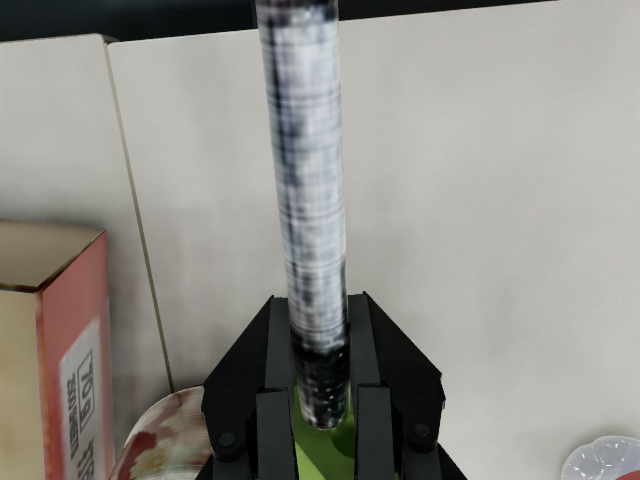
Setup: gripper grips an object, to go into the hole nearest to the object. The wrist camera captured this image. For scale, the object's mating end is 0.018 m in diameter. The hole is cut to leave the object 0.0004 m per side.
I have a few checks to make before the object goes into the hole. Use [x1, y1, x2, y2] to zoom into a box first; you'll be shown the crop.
[200, 240, 440, 480]
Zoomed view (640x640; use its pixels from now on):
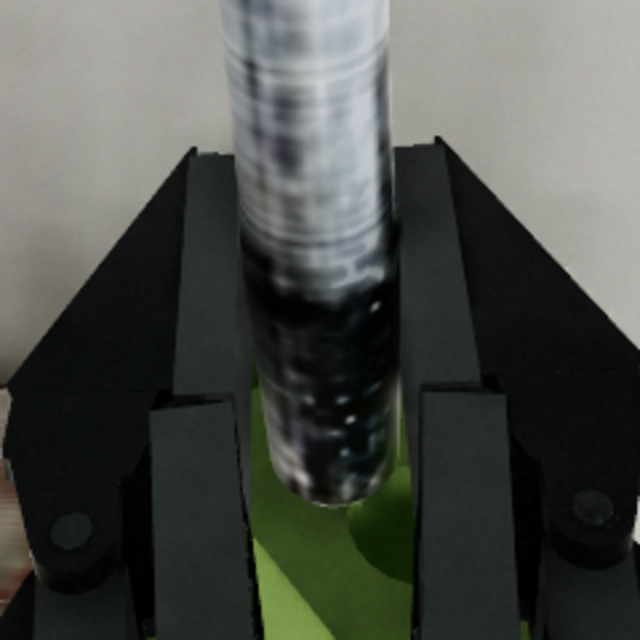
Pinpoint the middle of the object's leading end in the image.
(336, 465)
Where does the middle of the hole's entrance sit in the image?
(417, 523)
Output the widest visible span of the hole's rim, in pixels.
142 px
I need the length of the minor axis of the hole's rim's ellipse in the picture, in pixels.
115 px
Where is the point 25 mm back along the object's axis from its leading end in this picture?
(326, 328)
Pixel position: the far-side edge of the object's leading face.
(345, 420)
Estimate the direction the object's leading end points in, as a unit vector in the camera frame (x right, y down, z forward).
[0.05, 0.84, 0.55]
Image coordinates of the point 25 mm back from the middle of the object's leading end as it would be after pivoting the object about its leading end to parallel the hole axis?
(357, 327)
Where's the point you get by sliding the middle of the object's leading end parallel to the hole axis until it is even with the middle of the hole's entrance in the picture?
(328, 511)
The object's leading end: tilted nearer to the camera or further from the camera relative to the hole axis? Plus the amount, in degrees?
Further, 2°
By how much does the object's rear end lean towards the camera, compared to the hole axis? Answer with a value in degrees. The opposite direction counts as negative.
2
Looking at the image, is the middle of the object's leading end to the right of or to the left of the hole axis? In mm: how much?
Left, 12.0 mm
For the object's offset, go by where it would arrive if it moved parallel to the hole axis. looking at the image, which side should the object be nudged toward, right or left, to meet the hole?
right
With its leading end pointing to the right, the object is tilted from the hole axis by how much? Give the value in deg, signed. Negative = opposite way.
8
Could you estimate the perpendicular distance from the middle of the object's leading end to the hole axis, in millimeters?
12.0 mm
